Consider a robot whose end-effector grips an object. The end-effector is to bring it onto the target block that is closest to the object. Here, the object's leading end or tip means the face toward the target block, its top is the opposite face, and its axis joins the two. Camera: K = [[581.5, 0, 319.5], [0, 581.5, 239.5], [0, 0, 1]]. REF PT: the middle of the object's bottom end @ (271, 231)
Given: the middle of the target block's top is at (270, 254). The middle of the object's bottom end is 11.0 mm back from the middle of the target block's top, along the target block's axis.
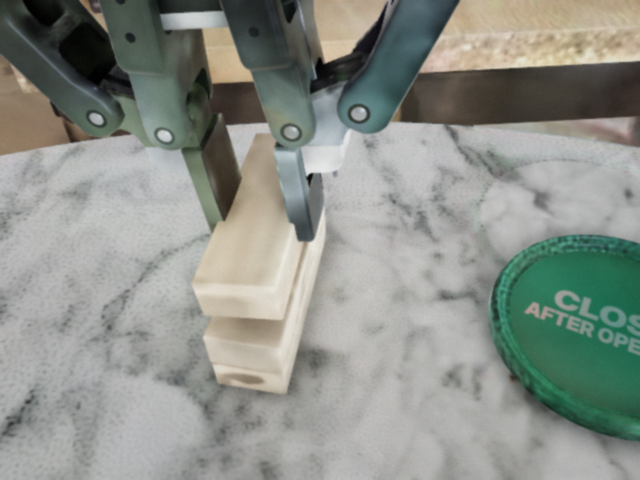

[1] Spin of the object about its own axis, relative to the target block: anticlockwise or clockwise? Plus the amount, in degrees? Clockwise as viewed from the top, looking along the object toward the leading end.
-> Anticlockwise, 1°

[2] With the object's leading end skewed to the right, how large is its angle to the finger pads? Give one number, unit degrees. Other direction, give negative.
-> 0

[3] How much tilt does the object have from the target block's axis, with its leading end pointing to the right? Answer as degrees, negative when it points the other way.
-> 5

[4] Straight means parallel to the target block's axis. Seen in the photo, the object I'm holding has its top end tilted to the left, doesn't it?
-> Yes

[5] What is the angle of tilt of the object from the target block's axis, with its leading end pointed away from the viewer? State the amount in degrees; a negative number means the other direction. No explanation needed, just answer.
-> -4

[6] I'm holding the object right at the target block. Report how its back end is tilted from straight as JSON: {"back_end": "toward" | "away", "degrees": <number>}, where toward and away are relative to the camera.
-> {"back_end": "away", "degrees": 4}

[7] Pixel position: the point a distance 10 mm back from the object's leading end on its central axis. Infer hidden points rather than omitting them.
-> (266, 209)

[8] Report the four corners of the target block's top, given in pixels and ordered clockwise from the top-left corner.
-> (262, 180), (325, 187), (280, 351), (200, 338)

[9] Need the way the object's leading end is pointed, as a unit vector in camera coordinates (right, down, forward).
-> [0.12, 0.72, 0.69]

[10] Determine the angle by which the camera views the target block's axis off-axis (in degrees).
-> 42°

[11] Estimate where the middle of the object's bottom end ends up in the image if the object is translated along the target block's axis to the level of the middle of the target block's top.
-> (274, 252)

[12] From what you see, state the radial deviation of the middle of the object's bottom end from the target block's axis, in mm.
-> 2 mm
